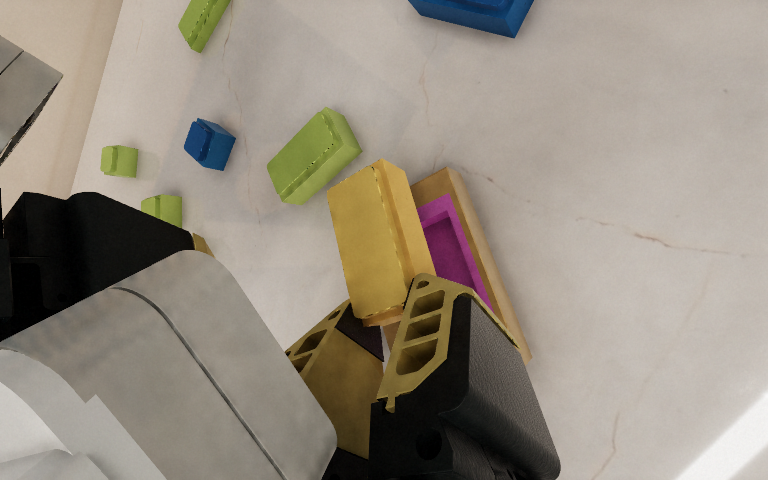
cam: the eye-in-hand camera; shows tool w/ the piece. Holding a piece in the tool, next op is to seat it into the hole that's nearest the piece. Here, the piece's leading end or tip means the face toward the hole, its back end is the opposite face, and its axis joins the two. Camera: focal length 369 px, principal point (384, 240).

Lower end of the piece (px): (394, 247)
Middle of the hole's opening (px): (439, 282)
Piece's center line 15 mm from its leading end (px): (375, 243)
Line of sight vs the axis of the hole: 24°
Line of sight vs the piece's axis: 32°
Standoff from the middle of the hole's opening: 32.0 mm
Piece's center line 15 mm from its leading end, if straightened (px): (376, 246)
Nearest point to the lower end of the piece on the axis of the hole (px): (409, 287)
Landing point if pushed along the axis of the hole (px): (425, 248)
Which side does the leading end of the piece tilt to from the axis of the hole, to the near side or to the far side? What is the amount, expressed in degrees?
0°
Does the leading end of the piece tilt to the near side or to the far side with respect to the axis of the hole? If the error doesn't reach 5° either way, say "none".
none
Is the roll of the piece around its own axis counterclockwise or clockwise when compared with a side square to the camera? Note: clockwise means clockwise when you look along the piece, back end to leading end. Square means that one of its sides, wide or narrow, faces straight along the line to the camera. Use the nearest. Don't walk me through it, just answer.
Counterclockwise
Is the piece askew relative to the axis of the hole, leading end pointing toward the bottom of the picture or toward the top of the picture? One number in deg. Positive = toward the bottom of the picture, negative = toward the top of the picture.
6
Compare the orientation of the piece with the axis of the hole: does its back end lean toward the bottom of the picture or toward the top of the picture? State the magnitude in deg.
Up, 6°
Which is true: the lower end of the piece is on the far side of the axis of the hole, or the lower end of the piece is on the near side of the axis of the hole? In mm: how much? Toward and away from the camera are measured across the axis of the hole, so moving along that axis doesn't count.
Far side, 6.6 mm
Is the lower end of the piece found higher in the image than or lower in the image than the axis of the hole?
Higher
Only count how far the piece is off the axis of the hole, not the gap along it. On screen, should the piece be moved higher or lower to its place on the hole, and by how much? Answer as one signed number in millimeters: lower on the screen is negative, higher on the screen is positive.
-18.4 mm
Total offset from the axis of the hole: 19.5 mm
